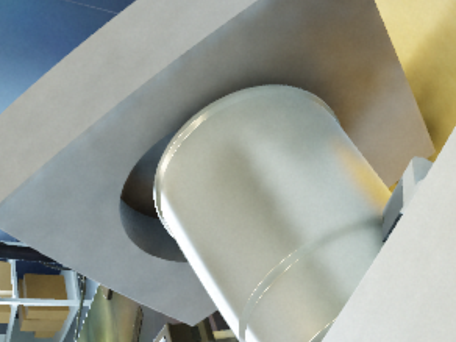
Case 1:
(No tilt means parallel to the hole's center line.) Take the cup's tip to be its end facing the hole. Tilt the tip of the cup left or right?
Right
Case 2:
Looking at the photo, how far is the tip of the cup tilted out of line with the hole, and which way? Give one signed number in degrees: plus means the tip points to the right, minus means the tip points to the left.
-3°
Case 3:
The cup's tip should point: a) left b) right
b
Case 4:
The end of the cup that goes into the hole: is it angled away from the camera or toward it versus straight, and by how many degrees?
Away from the camera, 5°
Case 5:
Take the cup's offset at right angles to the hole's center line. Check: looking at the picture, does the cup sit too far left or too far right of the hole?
Too far right
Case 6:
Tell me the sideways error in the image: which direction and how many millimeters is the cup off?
Right, 12 mm
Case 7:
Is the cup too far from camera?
No
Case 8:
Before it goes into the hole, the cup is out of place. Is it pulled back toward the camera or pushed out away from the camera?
Pulled back
